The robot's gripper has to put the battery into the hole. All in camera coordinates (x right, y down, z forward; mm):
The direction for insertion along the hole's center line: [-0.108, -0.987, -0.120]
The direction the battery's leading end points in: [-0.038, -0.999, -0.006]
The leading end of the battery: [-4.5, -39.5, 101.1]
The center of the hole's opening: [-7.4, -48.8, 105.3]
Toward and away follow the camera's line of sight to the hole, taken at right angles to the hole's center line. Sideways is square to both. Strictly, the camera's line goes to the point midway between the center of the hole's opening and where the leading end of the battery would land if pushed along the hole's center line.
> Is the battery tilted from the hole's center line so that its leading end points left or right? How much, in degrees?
right, 4°
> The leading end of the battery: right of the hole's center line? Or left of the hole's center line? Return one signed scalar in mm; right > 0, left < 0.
1.8
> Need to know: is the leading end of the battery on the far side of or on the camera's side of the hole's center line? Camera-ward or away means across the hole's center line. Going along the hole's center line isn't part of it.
camera's side
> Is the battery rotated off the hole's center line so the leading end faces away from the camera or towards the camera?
away
